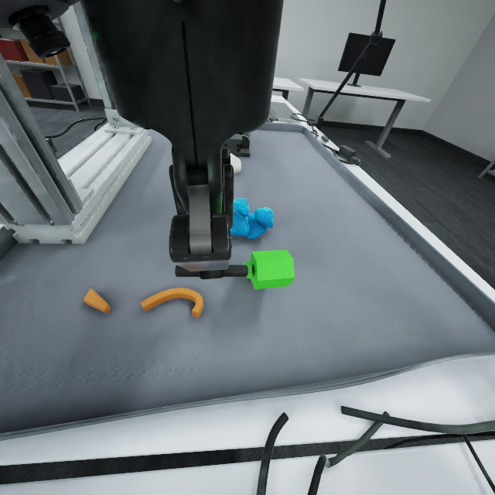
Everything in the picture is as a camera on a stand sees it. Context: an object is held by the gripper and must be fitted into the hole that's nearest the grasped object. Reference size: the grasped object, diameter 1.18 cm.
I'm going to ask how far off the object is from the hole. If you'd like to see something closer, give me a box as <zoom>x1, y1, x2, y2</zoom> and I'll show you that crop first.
<zoom>200, 210, 300, 310</zoom>
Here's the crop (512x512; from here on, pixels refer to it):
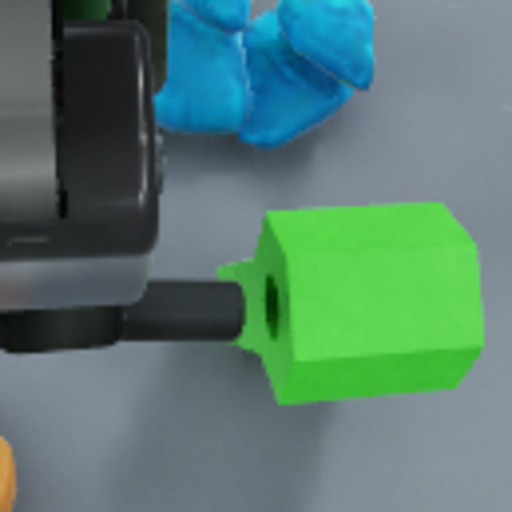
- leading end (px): (241, 310)
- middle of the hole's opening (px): (271, 307)
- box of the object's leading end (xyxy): [235, 280, 247, 340]
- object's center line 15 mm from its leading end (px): (164, 310)
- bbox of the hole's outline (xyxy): [264, 272, 279, 342]
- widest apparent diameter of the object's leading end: 60 px
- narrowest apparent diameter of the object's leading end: 12 px
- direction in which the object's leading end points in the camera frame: [0.98, 0.03, 0.20]
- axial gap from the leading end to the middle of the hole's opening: 7 mm
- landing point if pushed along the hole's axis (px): (276, 307)
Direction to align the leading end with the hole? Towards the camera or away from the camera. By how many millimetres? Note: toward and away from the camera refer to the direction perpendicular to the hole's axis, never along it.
Hard to tell from this view: somewhere between 3 mm towards and 13 mm away. I'd look again from closer, or from another side.
